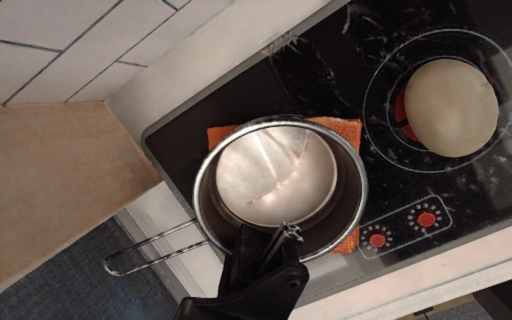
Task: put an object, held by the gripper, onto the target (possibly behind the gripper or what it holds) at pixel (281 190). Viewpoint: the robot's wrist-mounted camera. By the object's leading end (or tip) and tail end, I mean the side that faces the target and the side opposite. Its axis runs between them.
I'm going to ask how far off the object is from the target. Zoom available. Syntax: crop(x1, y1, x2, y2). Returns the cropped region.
crop(120, 0, 430, 310)
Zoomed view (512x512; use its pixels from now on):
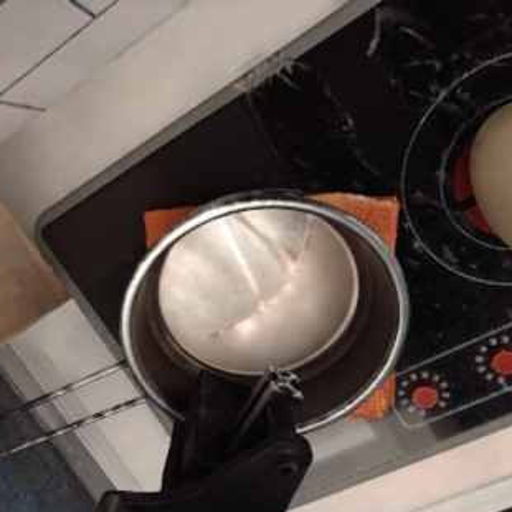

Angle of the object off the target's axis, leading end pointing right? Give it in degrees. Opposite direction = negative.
-10

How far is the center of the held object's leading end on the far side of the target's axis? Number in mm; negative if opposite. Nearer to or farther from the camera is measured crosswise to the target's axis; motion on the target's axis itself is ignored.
-14.4

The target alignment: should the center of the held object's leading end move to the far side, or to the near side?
Far side

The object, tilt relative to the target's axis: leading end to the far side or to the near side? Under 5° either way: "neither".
Near side

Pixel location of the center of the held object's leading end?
(257, 295)

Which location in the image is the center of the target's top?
(266, 314)

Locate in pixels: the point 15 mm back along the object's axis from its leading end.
(261, 314)

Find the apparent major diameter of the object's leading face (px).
212 px

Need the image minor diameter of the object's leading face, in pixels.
184 px

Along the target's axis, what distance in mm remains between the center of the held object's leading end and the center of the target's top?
16.8 mm

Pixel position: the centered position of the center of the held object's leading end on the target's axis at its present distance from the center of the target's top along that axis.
(265, 329)

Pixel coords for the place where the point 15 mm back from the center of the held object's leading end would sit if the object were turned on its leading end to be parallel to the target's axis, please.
(254, 308)

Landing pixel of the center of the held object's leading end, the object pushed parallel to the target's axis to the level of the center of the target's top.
(259, 282)
